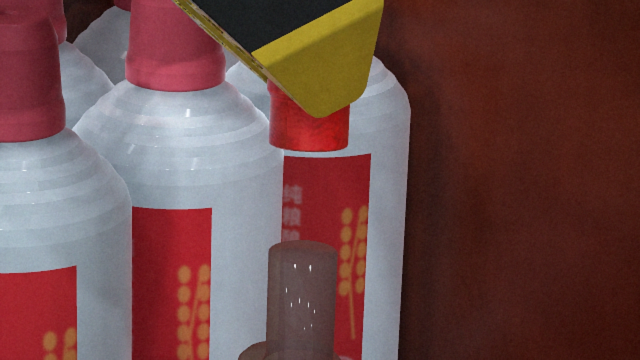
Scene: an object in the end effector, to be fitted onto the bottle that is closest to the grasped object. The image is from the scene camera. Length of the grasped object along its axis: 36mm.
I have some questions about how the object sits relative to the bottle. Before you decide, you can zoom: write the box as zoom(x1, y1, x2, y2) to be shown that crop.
zoom(180, 90, 390, 300)
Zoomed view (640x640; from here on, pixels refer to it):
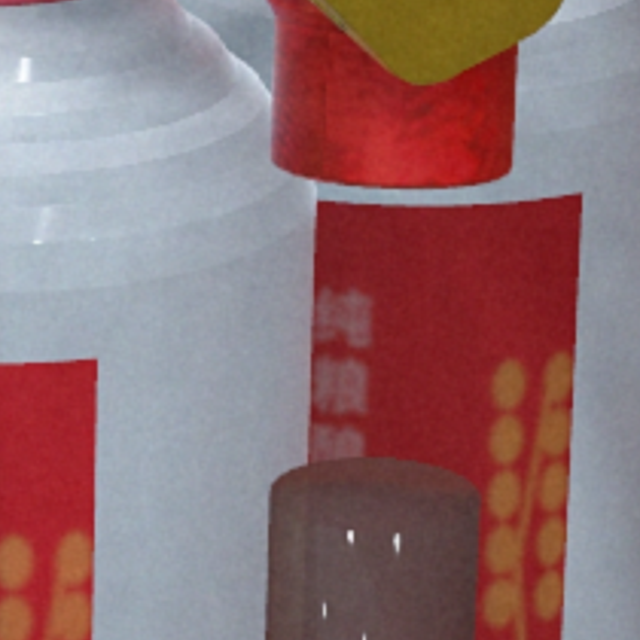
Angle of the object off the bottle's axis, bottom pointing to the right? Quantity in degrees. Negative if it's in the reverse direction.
-0.3
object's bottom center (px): (390, 169)
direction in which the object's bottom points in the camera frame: [-0.04, 0.98, 0.19]
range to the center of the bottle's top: 50.4 cm
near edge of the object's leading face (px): (390, 190)
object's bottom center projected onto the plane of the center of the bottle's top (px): (379, 493)
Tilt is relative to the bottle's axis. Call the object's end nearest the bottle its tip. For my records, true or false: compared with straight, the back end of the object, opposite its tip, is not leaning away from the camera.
False
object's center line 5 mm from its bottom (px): (393, 112)
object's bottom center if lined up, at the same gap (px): (386, 170)
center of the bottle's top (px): (375, 494)
